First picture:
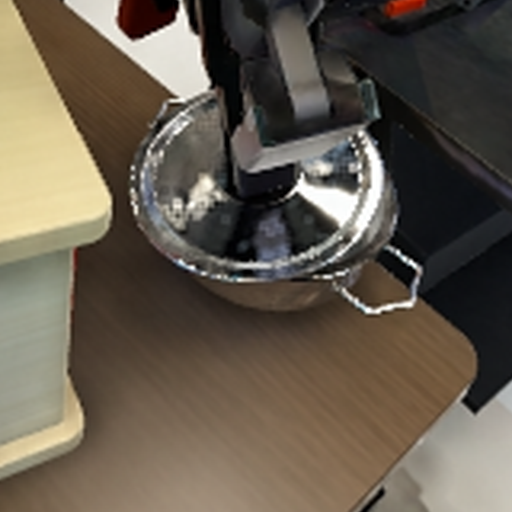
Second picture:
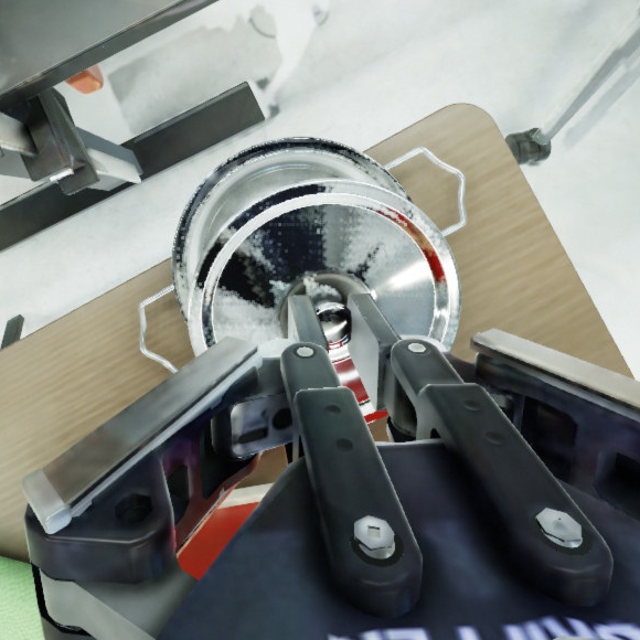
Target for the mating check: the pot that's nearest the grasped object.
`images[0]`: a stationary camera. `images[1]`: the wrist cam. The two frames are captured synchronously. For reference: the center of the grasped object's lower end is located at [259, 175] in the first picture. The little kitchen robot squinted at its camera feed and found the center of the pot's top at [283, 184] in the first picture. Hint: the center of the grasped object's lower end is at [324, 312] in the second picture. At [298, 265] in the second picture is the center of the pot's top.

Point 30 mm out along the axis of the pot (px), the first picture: [298, 129]
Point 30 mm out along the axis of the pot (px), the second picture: [303, 274]
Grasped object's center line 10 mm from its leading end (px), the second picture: [329, 325]
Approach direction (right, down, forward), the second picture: [0.06, -0.03, 1.00]
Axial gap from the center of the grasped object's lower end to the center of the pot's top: 15 mm
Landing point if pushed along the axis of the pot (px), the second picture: [320, 305]
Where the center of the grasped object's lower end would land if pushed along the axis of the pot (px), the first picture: [252, 201]
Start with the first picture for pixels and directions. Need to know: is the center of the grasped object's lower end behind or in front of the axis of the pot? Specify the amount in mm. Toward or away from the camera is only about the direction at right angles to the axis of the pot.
In front, 14 mm
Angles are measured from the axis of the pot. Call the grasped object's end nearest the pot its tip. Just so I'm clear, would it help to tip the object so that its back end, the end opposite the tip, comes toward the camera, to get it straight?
No
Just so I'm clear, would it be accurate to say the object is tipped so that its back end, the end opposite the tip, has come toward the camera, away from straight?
Yes
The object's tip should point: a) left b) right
a
